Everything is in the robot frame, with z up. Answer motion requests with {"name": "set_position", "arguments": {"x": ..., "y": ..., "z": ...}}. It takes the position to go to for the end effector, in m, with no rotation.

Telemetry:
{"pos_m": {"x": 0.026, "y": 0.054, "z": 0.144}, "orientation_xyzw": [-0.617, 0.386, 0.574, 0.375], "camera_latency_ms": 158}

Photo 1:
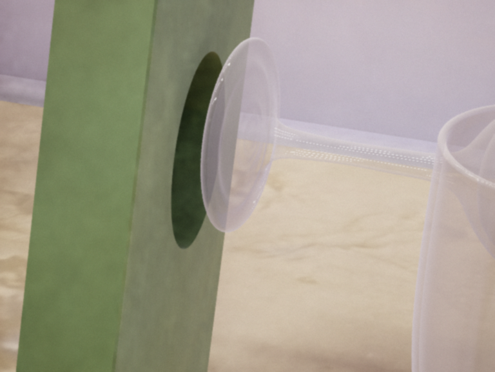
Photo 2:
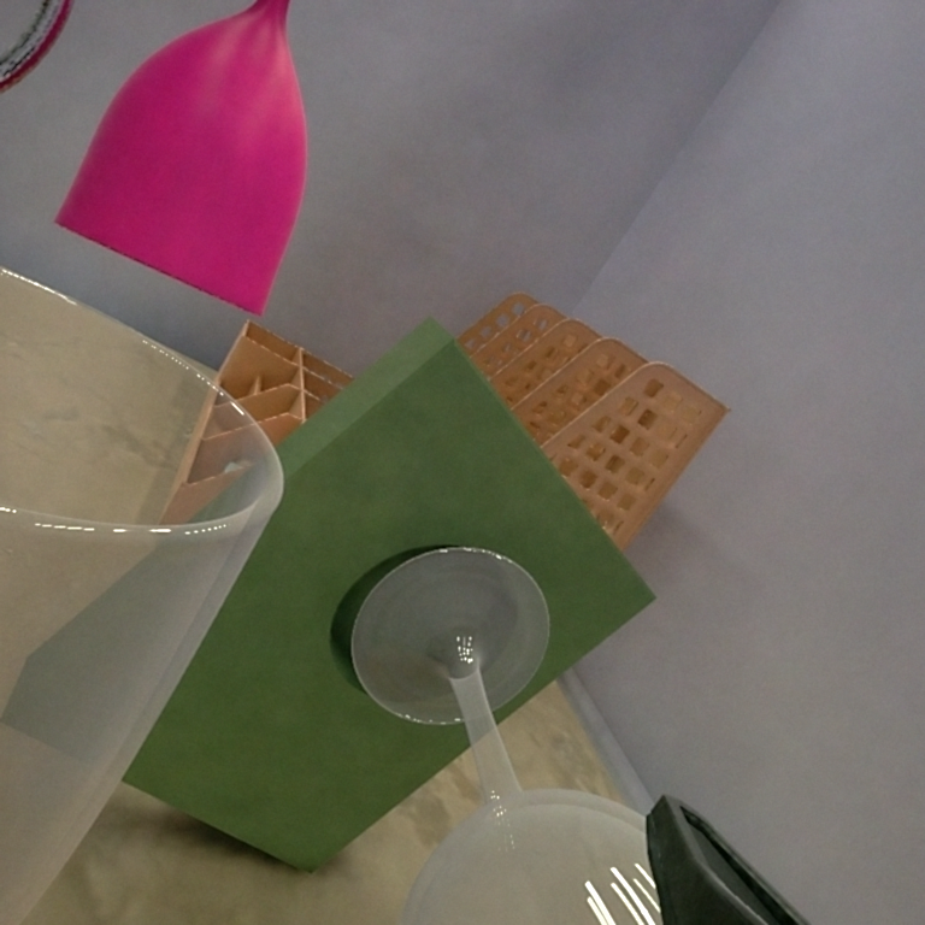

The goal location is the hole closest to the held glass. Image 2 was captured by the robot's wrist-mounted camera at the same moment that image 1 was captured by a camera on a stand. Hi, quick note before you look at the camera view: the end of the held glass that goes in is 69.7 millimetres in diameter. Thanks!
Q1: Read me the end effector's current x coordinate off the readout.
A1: 0.026 m
